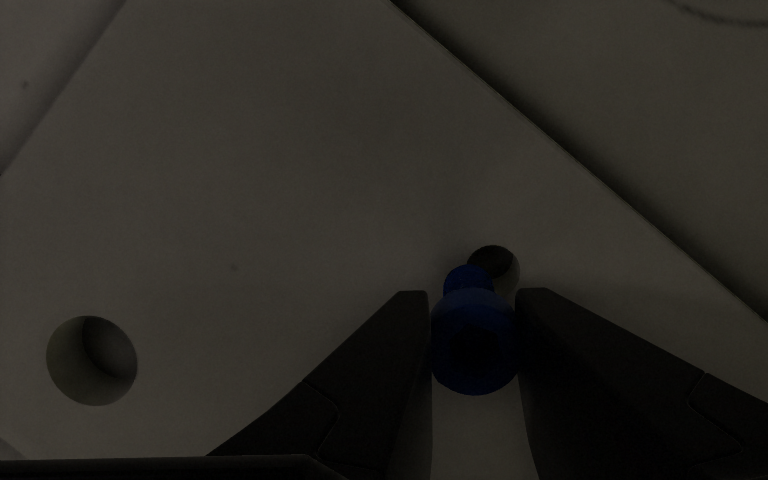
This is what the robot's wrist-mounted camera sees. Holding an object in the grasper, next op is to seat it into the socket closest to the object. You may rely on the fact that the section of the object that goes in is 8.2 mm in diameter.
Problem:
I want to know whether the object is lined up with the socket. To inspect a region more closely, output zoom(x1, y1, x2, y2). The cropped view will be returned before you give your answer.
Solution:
zoom(370, 170, 550, 350)
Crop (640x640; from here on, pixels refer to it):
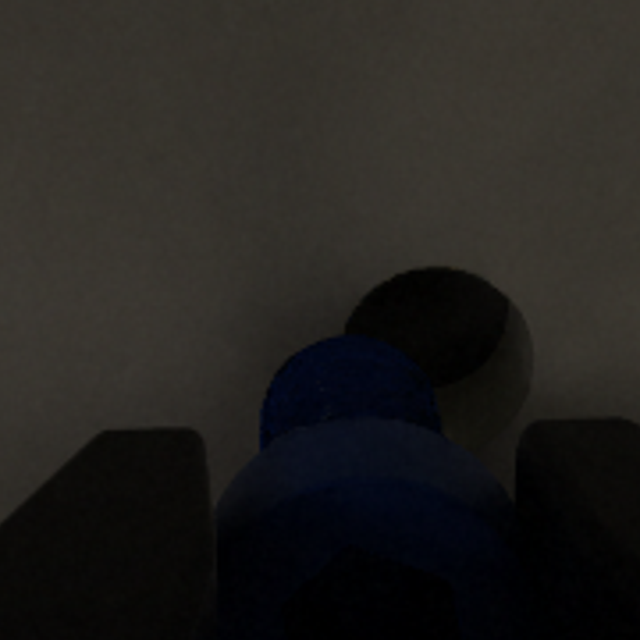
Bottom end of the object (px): (349, 415)
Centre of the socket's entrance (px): (435, 362)
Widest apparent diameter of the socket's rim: 192 px
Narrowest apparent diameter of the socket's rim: 185 px
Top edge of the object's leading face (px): (351, 329)
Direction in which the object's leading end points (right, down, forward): [0.08, -0.24, 0.97]
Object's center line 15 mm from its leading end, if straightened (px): (356, 499)

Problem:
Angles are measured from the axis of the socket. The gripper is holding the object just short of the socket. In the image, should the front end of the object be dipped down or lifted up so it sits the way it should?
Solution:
down

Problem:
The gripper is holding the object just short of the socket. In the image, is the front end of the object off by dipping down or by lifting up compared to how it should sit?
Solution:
up

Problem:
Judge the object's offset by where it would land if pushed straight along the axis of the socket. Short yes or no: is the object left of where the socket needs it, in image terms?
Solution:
Yes

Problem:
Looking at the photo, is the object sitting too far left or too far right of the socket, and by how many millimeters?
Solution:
Too far left, 4.1 mm

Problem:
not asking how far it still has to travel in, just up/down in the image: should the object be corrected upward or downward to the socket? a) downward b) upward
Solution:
b

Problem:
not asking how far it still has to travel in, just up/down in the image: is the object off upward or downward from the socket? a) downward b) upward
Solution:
a
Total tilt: 4°
